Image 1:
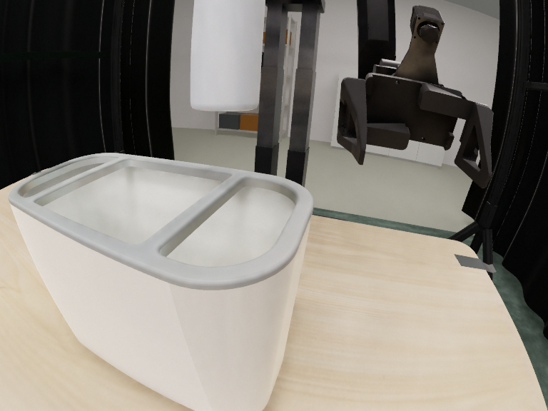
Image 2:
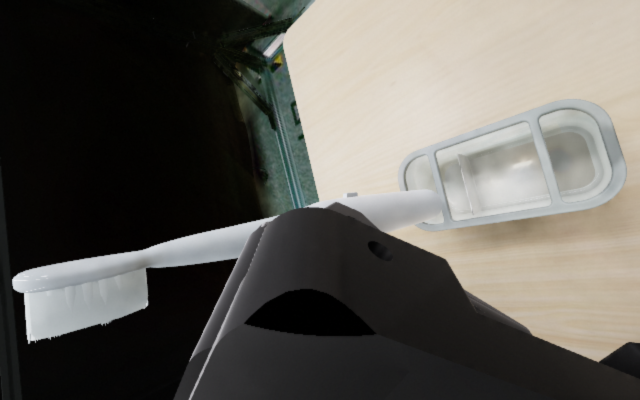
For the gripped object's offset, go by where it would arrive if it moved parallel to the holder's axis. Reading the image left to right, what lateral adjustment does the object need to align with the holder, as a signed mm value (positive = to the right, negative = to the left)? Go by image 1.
+9 mm
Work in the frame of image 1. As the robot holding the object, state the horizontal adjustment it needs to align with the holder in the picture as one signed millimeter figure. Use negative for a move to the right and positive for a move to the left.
-9 mm
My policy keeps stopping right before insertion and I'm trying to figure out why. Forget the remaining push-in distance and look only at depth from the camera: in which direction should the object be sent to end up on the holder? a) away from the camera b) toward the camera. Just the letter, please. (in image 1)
b
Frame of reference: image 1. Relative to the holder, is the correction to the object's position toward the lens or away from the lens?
Toward the lens
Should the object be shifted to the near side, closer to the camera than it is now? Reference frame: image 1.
Yes
